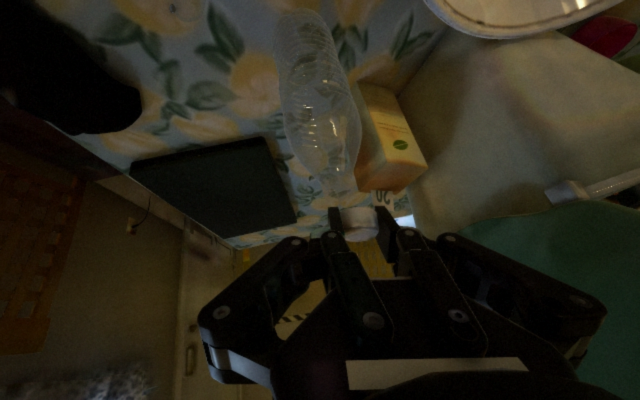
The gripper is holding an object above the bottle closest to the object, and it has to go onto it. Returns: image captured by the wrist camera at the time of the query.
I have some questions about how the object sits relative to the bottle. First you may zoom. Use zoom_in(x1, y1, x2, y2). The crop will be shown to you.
zoom_in(300, 160, 400, 260)
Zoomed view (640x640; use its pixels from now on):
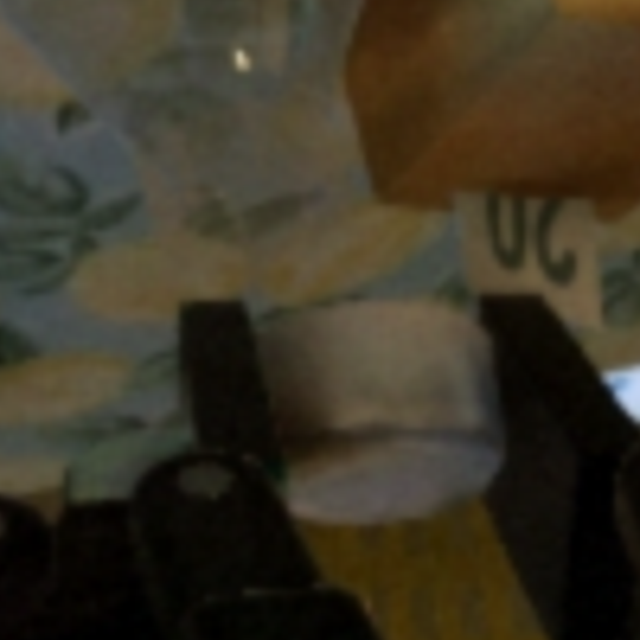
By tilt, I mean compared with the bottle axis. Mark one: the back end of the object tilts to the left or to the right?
left
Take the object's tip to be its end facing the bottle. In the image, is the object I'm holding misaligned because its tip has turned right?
Yes
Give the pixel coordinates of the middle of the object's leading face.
(360, 357)
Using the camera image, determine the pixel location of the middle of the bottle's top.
(256, 226)
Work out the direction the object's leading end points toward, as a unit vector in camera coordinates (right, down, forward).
[-0.03, -0.87, 0.50]
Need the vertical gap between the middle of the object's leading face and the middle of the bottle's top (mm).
18.3 mm
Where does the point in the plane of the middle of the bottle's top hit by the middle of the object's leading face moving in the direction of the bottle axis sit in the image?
(320, 210)
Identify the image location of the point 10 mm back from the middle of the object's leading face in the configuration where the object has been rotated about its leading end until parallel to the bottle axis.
(384, 444)
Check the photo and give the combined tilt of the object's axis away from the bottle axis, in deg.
9°
